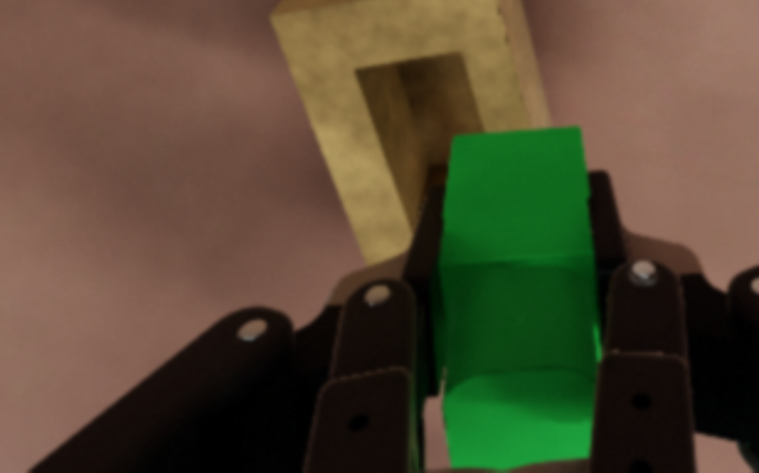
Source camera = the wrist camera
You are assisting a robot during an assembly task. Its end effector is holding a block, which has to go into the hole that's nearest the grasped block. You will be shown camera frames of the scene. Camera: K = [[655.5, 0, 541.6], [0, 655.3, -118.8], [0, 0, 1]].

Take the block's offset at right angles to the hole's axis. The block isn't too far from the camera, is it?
No, it isn't.
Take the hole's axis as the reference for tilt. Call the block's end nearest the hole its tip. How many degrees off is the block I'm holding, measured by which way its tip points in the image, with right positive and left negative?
-3°
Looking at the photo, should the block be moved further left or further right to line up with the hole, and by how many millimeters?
Further left, 28 mm
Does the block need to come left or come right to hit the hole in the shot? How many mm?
Left, 28 mm
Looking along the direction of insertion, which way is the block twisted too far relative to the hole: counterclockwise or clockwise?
clockwise
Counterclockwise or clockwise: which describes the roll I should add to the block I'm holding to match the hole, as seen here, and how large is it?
Counterclockwise, 8°.
